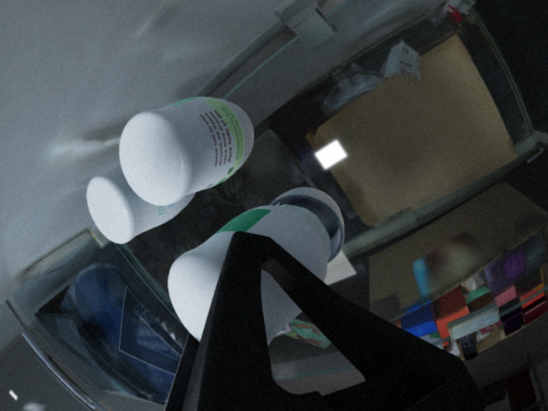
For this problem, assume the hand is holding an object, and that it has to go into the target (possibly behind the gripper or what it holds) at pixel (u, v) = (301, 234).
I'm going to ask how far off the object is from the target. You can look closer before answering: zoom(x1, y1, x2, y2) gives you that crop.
zoom(230, 140, 400, 310)
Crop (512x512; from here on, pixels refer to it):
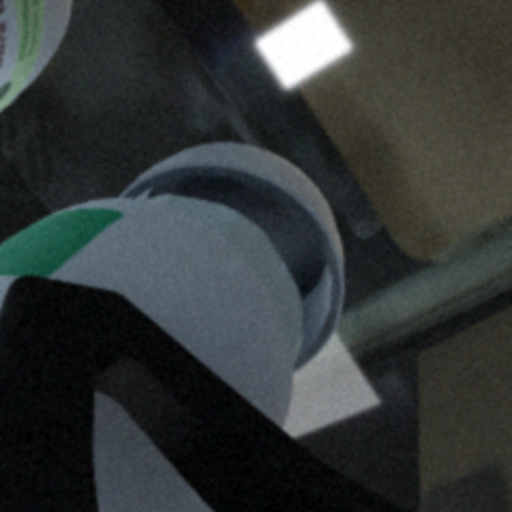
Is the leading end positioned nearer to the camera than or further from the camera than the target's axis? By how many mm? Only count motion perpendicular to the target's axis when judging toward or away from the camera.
Nearer, 0.4 mm
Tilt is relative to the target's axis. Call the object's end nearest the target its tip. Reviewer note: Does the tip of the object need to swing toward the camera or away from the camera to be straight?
The tip needs to swing 4° toward the camera.
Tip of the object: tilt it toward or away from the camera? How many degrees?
Toward, 4°
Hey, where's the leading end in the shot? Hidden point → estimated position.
[187, 310]
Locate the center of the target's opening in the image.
[213, 285]
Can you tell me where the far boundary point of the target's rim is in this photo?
[175, 368]
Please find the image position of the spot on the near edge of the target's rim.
[258, 186]
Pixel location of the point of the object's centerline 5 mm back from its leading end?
[176, 320]
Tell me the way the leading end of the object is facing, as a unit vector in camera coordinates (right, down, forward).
[0.46, -0.23, 0.86]
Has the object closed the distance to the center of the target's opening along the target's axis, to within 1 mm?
No
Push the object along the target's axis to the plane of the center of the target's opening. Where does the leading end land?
[203, 278]
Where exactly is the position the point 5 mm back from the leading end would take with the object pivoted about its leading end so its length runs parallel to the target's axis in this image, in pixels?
[181, 324]
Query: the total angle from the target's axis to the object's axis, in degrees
13°
